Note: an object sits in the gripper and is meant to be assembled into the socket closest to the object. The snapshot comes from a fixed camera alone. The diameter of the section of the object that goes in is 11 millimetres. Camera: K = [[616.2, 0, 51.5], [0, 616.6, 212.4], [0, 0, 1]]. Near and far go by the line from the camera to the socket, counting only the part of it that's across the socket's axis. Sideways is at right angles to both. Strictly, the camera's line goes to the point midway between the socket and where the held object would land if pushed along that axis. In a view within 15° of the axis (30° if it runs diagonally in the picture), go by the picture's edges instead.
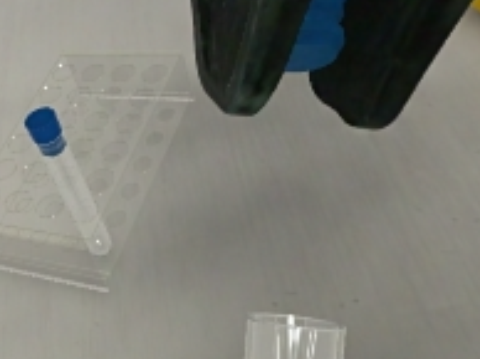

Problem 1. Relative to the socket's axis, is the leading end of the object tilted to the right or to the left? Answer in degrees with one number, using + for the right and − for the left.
5
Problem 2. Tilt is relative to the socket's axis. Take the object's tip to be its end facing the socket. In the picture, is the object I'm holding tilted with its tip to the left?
No
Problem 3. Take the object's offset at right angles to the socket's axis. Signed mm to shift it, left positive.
-1.8 mm
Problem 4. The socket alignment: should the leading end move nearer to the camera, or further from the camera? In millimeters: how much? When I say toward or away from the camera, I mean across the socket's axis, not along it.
Unclear from this view: probably between 9.0 mm nearer and 3.0 mm further. A closer look or another angle would help.
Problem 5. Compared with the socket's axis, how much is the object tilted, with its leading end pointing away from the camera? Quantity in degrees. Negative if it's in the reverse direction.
-8
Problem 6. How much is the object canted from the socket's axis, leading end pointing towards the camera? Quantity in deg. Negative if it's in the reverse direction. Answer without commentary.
8
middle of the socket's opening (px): (295, 320)
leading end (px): (300, 58)
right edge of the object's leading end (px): (344, 54)
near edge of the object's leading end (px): (300, 41)
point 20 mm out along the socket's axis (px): (306, 168)
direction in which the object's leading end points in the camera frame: [-0.05, 0.98, -0.18]
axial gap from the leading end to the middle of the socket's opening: 35.2 mm
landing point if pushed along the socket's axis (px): (280, 317)
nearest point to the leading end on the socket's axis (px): (315, 54)
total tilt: 10 degrees
